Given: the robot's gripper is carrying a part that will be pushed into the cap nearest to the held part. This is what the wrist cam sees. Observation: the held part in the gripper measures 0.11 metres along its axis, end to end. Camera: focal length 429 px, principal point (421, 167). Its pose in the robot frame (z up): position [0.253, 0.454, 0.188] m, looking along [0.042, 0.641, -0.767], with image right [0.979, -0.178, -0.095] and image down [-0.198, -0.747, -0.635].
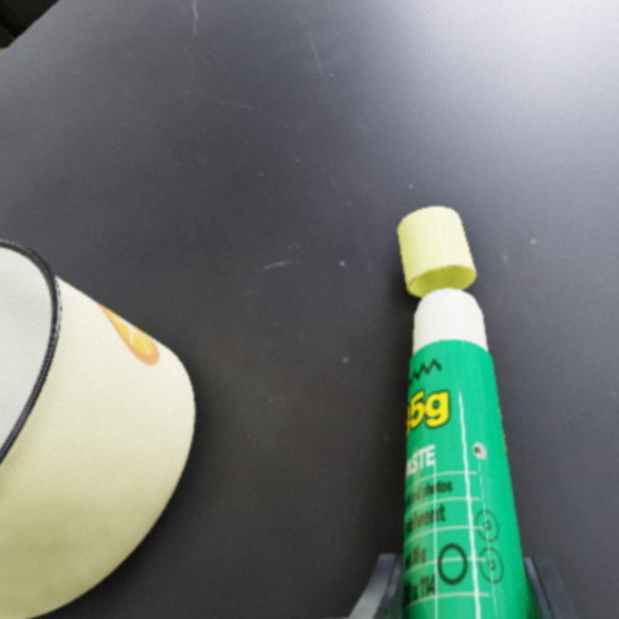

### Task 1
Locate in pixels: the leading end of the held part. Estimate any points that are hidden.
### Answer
(447, 309)

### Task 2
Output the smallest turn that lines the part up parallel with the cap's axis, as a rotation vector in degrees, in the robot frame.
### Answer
[19, 0, 8]

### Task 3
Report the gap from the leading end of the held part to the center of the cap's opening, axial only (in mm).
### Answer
13 mm

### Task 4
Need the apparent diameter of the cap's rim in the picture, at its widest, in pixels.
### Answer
64 px

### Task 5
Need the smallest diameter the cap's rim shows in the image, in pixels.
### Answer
27 px

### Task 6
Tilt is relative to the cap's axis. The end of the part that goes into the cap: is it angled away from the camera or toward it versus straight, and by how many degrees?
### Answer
Away from the camera, 19.9°

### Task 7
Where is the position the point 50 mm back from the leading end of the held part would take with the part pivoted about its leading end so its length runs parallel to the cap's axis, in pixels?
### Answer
(480, 454)

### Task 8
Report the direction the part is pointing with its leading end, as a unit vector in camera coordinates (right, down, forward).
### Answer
[0.00, -0.52, 0.86]

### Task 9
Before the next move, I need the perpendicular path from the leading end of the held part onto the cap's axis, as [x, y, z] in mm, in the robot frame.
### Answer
[0.2, 0.0, -2.0]

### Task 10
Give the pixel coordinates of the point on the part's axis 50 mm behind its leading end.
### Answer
(455, 440)

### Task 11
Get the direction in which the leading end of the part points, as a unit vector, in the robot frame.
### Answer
[0.14, 0.93, -0.33]
